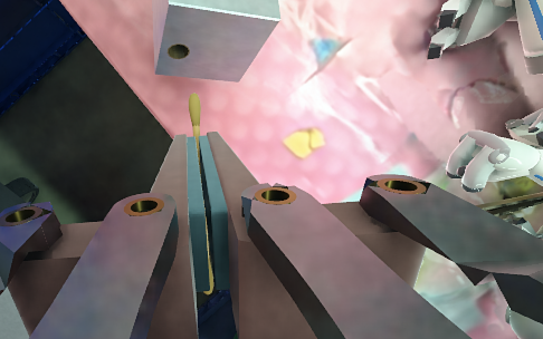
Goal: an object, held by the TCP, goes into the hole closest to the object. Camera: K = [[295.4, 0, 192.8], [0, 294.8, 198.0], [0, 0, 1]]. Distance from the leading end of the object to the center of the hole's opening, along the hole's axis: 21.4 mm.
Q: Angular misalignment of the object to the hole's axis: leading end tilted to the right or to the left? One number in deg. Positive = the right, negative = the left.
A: -1
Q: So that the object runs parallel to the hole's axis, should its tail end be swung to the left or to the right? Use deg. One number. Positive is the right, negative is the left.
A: -1
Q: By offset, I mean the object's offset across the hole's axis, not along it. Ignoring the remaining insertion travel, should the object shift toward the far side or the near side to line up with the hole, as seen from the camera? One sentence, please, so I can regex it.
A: It should shift toward the far side.
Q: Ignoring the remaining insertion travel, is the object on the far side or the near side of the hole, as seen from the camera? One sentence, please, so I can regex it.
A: It is on the near side.
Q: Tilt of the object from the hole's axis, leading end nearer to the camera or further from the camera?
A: Nearer
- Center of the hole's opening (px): (178, 51)
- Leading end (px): (193, 93)
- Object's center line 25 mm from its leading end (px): (198, 155)
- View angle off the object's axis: 66°
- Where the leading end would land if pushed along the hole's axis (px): (190, 45)
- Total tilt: 7°
